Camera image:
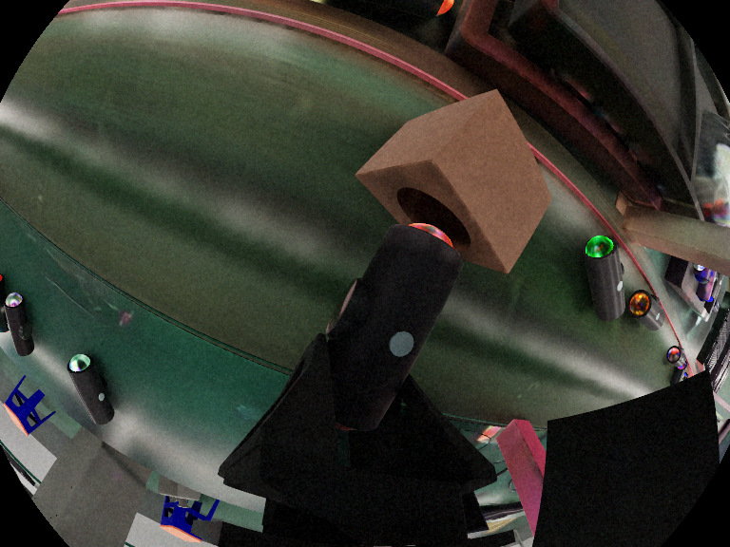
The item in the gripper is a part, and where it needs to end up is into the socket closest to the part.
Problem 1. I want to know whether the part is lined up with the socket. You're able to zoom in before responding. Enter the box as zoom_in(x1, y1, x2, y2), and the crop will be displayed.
zoom_in(250, 100, 630, 480)
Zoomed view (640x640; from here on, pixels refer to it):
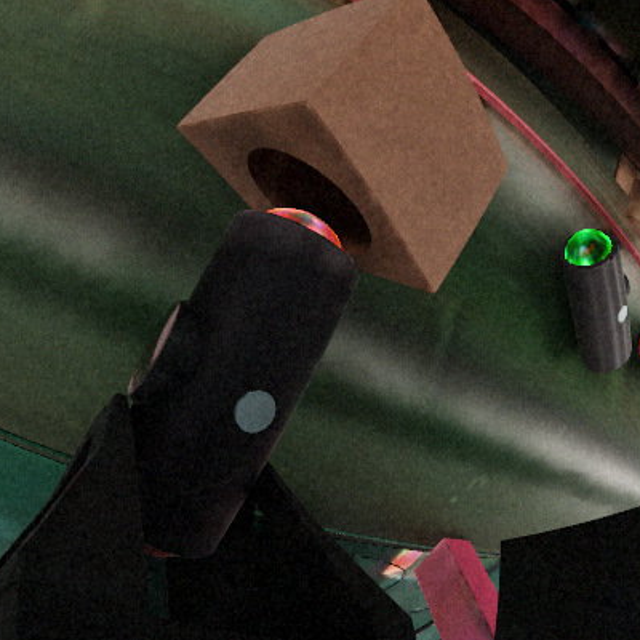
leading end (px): (310,218)
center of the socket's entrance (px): (307,203)
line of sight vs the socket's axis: 68°
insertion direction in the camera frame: [0.64, -0.77, 0.07]
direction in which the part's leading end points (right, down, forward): [0.47, -0.88, 0.10]
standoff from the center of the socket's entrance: 2.2 mm
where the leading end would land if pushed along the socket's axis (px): (314,213)
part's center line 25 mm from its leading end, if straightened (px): (262,278)

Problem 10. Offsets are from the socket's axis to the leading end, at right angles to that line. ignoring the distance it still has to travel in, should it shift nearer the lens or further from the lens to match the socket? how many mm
nearer the lens, 3.2 mm

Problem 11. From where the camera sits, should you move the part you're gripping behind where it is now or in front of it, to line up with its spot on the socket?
In front

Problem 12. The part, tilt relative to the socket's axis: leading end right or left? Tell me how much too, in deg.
12° left

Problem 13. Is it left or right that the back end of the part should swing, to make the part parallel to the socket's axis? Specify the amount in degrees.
12° left

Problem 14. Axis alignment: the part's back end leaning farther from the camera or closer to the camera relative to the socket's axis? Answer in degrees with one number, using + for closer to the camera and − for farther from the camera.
1
